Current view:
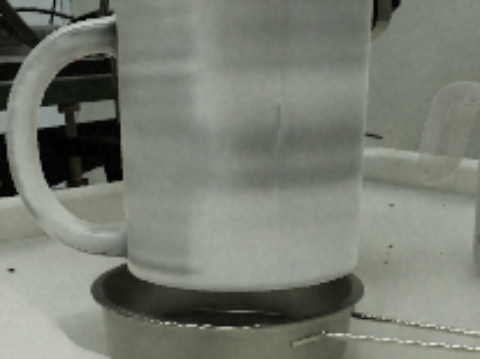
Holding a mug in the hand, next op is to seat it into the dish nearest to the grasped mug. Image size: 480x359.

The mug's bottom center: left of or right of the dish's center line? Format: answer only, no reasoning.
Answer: right
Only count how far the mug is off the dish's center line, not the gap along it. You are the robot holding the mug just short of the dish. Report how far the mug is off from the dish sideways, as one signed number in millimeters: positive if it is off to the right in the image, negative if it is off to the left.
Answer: +5.3 mm
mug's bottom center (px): (240, 265)
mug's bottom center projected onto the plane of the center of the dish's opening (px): (240, 281)
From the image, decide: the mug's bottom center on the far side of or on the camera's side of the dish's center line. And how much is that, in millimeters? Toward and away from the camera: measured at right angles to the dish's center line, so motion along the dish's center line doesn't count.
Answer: Hard to tell from this view: probably between 4.0 mm to the camera's side and 10.0 mm to the far side. I'd look again from closer, or from another side.
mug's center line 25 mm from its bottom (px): (241, 194)
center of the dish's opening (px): (226, 282)
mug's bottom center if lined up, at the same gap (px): (226, 266)
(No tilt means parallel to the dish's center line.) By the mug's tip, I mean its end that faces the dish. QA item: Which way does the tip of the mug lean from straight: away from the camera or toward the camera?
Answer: The tip leans 3.1° toward the camera.
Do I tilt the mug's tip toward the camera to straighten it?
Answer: No.
